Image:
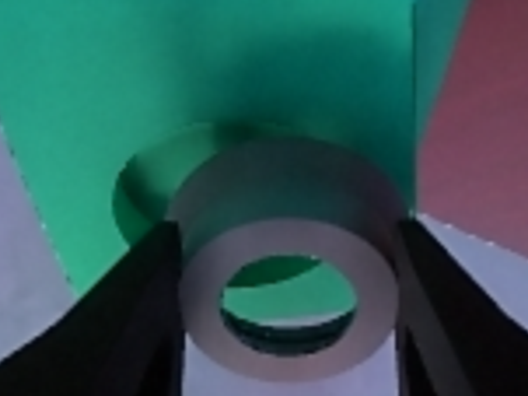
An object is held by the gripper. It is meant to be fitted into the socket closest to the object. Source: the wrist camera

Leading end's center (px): (288, 243)
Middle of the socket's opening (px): (235, 212)
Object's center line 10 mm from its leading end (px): (288, 284)
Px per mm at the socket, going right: 6.3
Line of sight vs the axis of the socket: 47°
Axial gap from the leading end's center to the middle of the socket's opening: 6 mm
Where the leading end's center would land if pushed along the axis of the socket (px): (286, 213)
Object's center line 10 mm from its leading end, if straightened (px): (292, 294)
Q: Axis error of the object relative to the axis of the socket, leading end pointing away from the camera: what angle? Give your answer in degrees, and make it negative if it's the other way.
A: +12
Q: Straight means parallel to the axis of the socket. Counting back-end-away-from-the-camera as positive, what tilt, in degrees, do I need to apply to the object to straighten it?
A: 12 degrees
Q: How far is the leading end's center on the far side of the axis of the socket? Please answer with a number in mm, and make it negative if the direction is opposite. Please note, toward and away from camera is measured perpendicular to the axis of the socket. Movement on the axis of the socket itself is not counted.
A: +1
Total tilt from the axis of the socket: 13°
